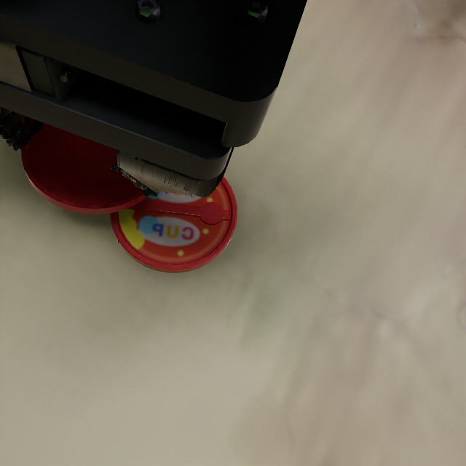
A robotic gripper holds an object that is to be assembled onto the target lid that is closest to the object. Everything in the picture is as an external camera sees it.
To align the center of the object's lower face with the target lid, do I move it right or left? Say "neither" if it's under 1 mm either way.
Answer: Right

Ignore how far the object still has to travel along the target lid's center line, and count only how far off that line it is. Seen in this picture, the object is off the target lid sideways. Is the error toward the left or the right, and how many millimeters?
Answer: Toward the left, 26.2 mm

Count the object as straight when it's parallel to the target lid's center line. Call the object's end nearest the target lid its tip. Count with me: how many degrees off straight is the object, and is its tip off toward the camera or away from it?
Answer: 8 degrees, toward the camera.

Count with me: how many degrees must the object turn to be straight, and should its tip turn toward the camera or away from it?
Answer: 8 degrees, away from the camera.

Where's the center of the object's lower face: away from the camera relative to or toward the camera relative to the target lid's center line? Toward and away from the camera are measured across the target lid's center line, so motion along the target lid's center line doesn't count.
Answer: Away

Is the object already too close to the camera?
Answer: No

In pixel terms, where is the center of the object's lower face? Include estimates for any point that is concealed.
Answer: [96, 157]

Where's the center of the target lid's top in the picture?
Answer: [174, 208]

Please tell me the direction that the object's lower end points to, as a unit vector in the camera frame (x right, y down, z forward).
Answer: [-0.19, 0.47, 0.86]

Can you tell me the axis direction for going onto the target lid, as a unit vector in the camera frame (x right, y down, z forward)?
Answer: [-0.14, 0.34, 0.93]

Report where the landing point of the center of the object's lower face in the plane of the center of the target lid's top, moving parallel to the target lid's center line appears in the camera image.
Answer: [101, 172]
